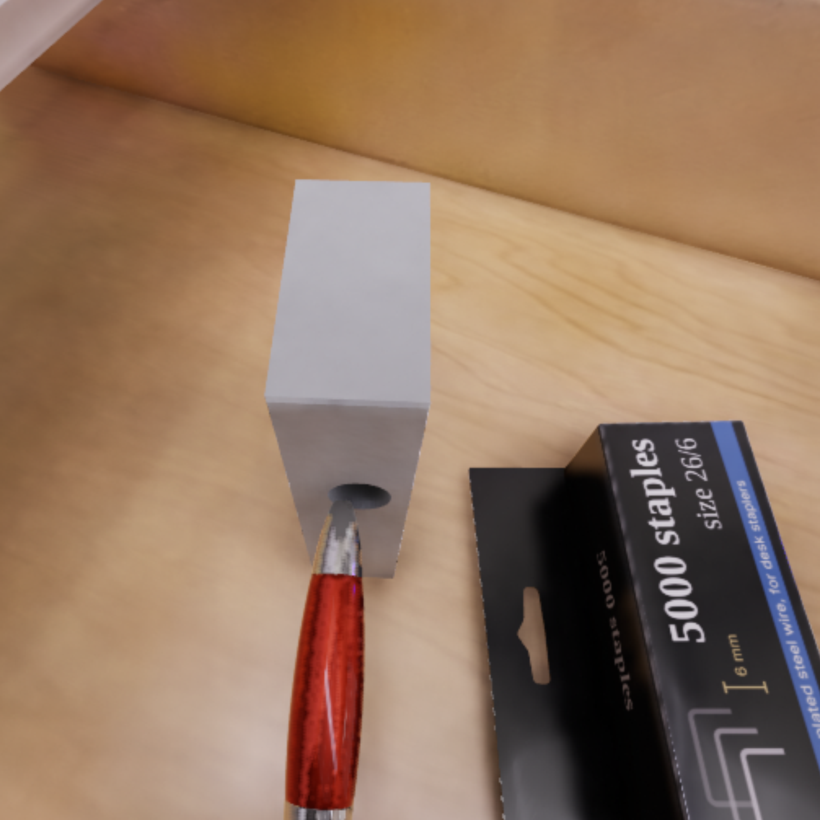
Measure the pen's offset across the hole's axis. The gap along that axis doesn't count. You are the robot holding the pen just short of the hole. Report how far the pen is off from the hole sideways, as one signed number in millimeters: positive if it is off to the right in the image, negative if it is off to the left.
-3.3 mm
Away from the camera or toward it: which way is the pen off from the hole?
toward
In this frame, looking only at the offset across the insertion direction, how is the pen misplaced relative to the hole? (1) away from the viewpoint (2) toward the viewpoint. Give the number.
2
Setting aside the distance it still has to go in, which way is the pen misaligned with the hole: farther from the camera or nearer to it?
Nearer
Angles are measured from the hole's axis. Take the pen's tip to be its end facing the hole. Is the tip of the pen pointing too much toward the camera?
Yes
